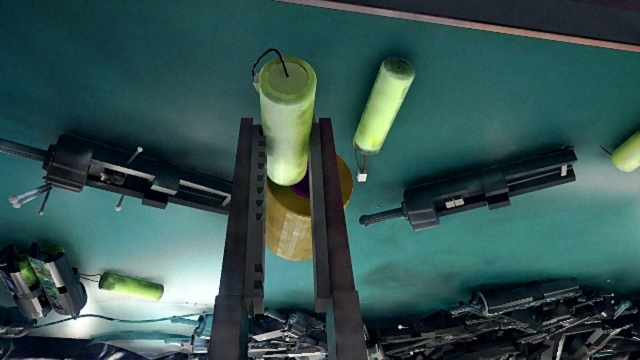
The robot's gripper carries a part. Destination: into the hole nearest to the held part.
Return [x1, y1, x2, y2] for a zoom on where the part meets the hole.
[200, 60, 380, 240]
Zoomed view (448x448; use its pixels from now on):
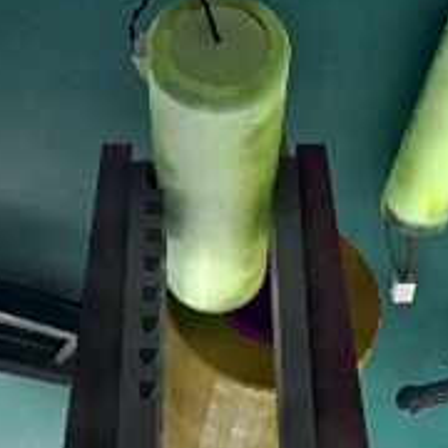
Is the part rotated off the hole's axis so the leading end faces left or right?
Right
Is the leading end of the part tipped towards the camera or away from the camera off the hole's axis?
Away
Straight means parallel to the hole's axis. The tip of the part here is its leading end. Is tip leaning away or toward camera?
away
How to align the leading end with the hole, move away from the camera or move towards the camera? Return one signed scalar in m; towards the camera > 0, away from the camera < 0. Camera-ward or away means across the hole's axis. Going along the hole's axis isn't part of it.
-0.0018
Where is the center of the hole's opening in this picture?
(275, 293)
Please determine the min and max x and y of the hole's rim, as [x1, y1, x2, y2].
[224, 251, 325, 337]
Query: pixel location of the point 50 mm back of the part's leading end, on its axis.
(218, 53)
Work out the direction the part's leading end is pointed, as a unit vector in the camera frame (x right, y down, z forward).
[-0.08, 0.42, 0.91]
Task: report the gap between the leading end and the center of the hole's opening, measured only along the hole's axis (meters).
0.0044 m
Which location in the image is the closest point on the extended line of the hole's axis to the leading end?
(280, 276)
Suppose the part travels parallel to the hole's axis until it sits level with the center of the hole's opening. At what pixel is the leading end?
(211, 287)
